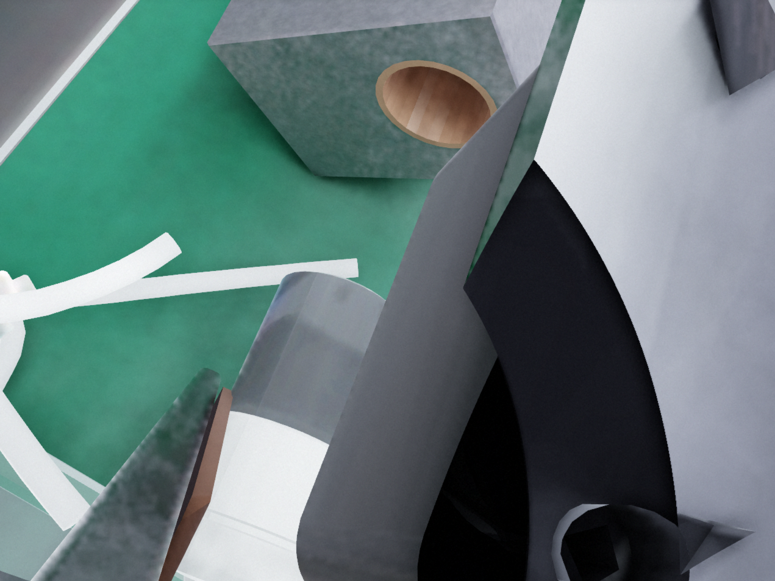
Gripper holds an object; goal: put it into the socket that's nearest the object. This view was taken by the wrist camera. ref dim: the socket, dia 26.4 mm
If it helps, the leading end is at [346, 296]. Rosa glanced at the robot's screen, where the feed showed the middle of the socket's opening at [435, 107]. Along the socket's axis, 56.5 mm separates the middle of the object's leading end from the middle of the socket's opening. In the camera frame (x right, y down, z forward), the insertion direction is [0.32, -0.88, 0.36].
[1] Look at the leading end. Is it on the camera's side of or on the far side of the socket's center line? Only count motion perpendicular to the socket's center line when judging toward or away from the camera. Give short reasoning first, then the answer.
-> Leading end at [346, 296], socket at [435, 107]
Gap along the axis ≈ 56.5 mm
Pushed straight in, it lands at [436, 69]
Its miss has a component of 35.7 px towards the camera
Scale that way ≈ 2.82 px/mm
Offset = 35.7 / 2.82 = 12.7 mm
Answer: Camera's side

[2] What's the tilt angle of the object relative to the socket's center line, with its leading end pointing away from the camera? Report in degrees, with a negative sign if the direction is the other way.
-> 4

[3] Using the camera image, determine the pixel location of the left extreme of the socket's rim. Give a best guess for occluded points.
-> [383, 86]

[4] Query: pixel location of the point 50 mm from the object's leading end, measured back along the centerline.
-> [235, 567]

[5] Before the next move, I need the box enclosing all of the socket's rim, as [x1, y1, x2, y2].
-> [382, 66, 490, 143]

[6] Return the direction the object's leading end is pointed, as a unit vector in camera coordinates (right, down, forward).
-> [0.32, -0.85, 0.42]
